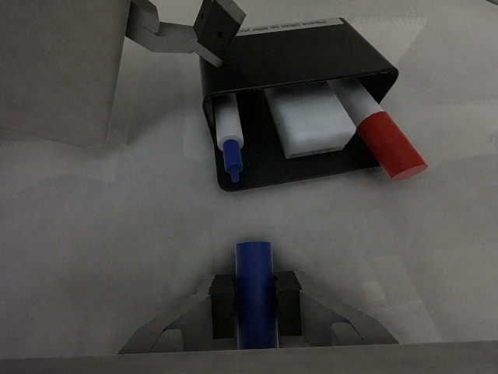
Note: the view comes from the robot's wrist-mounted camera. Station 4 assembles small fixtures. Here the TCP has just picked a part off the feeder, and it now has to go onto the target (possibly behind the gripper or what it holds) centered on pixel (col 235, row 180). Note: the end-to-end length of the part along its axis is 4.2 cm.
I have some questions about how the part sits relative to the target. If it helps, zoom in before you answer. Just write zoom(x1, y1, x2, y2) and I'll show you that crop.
zoom(170, 140, 360, 330)
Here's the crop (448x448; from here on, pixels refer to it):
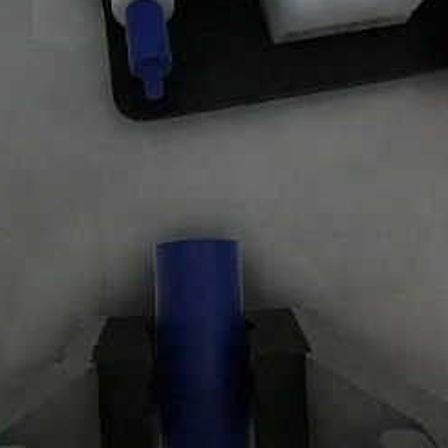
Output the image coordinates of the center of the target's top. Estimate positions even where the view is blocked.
(155, 95)
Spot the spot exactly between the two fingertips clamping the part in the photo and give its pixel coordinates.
(200, 341)
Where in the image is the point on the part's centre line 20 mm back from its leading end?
(201, 349)
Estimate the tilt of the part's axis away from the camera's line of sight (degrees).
83.2
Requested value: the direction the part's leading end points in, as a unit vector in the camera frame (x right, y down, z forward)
[-0.04, -0.90, 0.44]
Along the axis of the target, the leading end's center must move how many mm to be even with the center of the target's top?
35.4 mm
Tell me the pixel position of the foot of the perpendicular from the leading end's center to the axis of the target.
(177, 243)
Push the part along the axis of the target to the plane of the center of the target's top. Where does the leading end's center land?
(172, 107)
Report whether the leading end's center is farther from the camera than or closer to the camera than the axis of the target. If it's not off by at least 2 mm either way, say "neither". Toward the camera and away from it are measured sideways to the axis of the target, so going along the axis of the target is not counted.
Farther
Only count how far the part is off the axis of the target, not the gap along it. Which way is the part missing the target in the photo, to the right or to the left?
It's missing it to the right.
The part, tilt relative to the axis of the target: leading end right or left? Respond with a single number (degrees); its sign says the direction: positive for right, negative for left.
7.3
